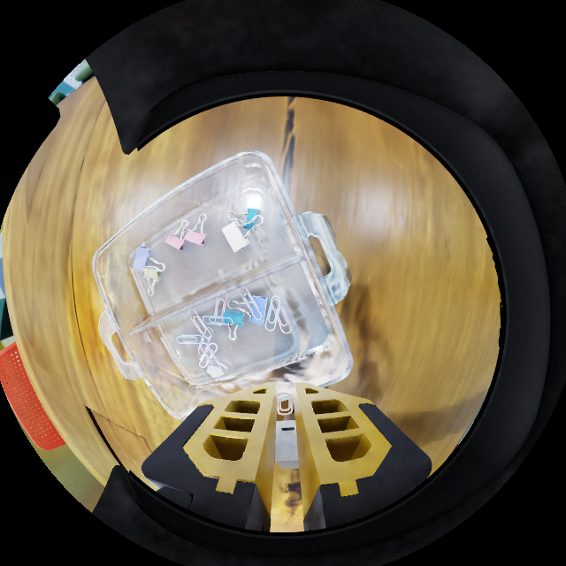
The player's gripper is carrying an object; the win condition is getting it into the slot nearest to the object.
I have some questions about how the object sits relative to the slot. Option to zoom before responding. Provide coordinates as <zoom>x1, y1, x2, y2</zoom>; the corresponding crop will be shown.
<zoom>220, 360, 320, 460</zoom>
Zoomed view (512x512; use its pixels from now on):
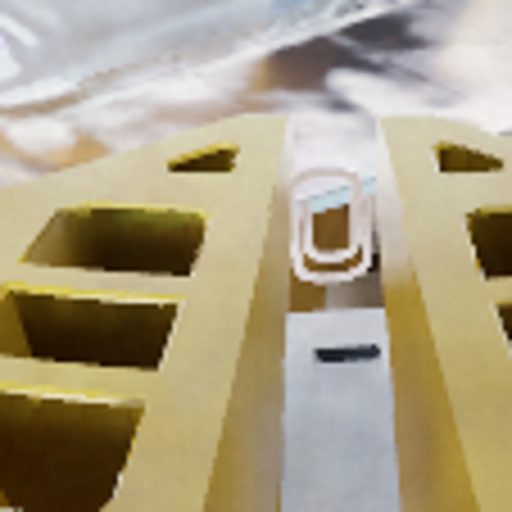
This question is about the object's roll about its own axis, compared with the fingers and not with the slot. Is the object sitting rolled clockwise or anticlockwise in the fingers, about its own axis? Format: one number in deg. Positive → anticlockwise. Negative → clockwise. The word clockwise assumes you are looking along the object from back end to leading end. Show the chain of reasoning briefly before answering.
Across its leading end, its midline runs from (305, 282) to (361, 276)
Square in the fingers, that would run from (305, 279) to (361, 278)
So it's rolled about 6° anticlockwise
So: 6
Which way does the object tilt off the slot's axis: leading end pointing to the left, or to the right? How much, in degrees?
6° left
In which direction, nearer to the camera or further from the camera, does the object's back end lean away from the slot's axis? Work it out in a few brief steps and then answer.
If it were straight, the object would be seen about 25° from end-on
It's seen about 20° from end-on
Its back end leans 25 - 20 = 5° nearer to the camera, so its leading end points further from the camera
So: Nearer
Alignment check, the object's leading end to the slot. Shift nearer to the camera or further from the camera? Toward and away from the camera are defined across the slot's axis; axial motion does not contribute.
Further
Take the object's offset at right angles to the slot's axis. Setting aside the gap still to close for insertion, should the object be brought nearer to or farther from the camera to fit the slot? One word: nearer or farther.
farther
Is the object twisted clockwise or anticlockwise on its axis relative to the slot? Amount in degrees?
6° anticlockwise
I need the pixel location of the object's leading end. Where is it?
(333, 279)
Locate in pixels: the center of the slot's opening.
(345, 354)
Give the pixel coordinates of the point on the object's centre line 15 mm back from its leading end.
(331, 228)
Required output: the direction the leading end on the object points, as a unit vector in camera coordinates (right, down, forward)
[0.02, 0.83, 0.55]
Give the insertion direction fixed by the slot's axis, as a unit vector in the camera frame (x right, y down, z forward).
[0.14, 0.86, 0.49]
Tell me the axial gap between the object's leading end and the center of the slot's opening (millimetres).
32.7
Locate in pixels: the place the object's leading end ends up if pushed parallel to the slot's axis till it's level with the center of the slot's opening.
(366, 369)
